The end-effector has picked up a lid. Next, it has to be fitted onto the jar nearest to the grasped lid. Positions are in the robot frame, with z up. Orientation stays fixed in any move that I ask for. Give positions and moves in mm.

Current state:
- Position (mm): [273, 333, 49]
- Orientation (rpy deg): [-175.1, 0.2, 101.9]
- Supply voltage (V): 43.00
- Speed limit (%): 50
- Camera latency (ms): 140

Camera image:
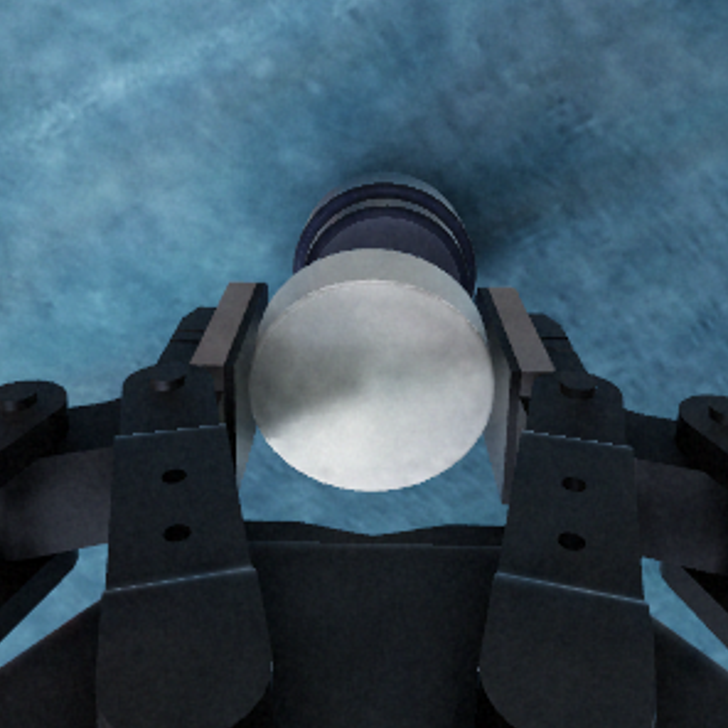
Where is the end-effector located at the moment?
[273, 333, 49]
